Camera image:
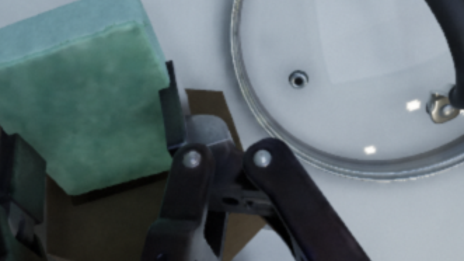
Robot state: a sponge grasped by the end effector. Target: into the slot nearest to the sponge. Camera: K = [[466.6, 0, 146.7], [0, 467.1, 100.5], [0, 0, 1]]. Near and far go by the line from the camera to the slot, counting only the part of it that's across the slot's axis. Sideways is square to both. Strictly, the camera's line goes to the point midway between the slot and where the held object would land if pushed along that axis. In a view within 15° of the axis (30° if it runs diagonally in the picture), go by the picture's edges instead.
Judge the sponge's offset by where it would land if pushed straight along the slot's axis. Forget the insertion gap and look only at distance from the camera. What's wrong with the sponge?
Too far from the camera.

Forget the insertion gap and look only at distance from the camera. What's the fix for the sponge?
Move it toward the camera.

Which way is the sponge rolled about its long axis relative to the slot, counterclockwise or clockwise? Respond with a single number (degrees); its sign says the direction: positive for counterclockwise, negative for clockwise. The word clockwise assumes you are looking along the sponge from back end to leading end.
-2

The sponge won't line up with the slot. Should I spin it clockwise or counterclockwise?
Spin it 2° counterclockwise.

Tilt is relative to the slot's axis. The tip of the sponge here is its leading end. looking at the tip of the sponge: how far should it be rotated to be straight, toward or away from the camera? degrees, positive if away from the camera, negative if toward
-2°
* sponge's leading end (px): (135, 164)
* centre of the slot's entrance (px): (138, 167)
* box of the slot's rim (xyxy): [71, 129, 212, 204]
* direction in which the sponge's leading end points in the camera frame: [0.32, 0.59, 0.74]

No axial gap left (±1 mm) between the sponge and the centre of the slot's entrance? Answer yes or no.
yes
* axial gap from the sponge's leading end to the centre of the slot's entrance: 0.9 mm
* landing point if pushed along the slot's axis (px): (135, 165)
